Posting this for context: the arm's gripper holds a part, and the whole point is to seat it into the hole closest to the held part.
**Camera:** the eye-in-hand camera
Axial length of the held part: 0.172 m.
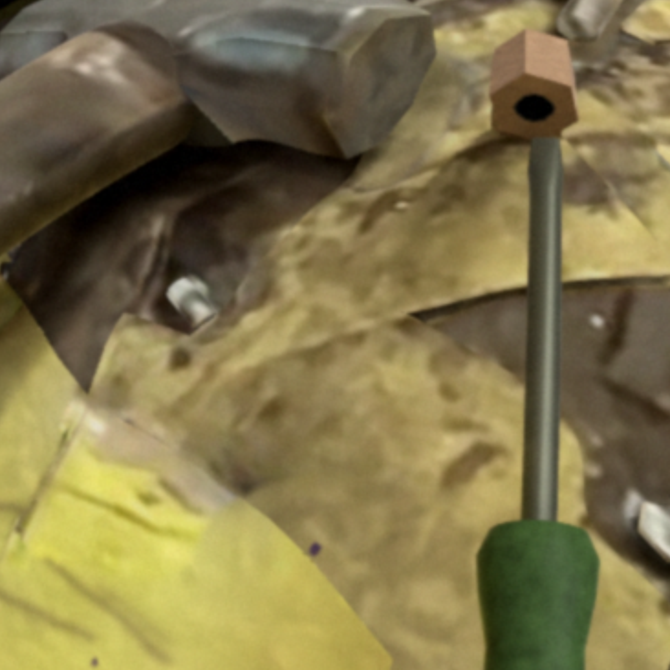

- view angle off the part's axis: 44°
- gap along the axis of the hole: 22 mm
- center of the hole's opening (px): (534, 108)
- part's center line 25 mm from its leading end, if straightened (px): (547, 209)
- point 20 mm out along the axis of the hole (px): (534, 150)
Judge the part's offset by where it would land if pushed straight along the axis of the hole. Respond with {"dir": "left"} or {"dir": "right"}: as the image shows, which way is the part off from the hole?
{"dir": "right"}
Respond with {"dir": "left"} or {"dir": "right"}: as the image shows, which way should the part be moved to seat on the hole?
{"dir": "left"}
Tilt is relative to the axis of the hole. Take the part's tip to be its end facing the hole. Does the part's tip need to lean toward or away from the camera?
It needs to lean away from the camera.
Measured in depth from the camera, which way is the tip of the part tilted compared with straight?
Toward the camera
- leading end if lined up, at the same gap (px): (534, 156)
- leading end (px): (545, 139)
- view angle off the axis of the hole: 24°
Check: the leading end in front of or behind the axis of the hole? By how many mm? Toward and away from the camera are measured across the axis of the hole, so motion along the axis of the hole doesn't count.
4 mm in front
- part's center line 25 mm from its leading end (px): (544, 246)
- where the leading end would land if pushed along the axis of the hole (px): (544, 92)
